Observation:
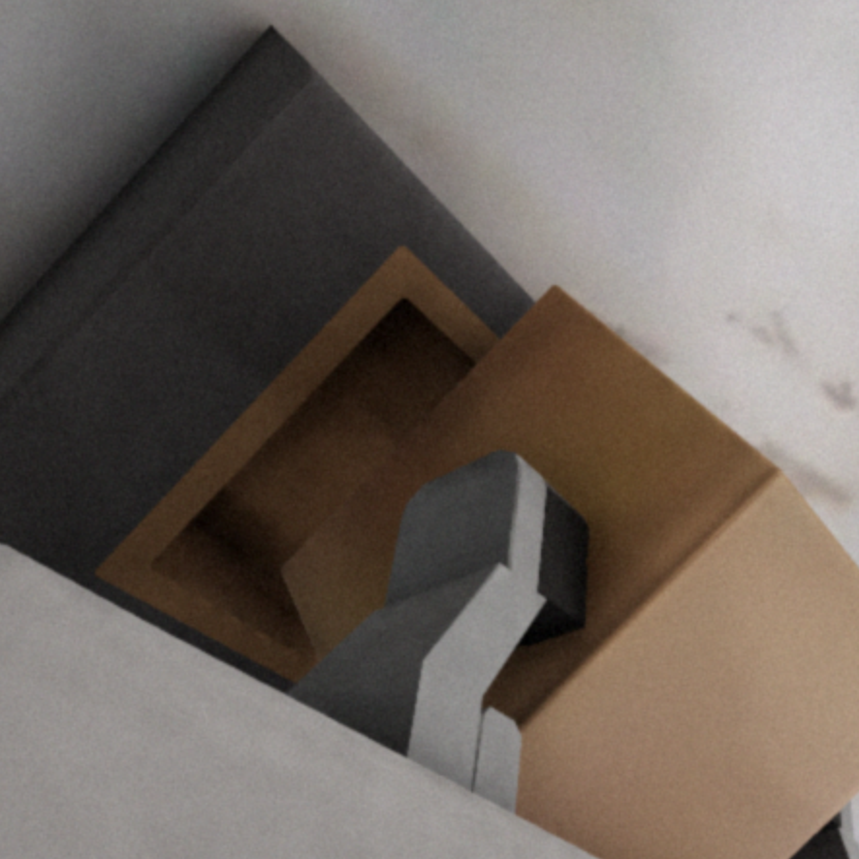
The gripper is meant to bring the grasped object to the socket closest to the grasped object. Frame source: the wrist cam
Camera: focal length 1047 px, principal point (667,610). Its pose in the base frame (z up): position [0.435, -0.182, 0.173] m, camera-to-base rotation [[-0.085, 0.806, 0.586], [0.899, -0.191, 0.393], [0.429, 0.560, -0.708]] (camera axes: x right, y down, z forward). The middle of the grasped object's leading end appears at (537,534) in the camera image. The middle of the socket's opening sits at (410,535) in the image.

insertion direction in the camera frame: [-0.43, -0.56, 0.71]
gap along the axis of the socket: 20.9 mm
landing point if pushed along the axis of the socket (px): (497,475)
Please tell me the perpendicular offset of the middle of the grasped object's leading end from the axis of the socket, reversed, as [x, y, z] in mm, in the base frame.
[9.6, -16.7, 0.0]
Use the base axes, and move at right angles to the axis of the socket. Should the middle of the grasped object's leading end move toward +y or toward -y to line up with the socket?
-y
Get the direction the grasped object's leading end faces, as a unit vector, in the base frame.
[0.02, -0.04, -1.00]
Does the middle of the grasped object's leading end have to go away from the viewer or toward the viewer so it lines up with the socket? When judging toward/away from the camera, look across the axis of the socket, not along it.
away
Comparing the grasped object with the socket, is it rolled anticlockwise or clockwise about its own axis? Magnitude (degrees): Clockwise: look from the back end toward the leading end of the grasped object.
clockwise, 1°
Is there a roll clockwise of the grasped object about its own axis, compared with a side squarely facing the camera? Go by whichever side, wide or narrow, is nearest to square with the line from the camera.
no
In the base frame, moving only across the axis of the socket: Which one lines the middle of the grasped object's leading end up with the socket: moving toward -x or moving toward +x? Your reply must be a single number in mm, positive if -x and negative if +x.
-9.6
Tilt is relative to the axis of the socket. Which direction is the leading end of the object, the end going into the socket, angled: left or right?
left
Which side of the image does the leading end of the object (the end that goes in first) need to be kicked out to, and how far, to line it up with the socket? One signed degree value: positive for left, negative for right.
-2°
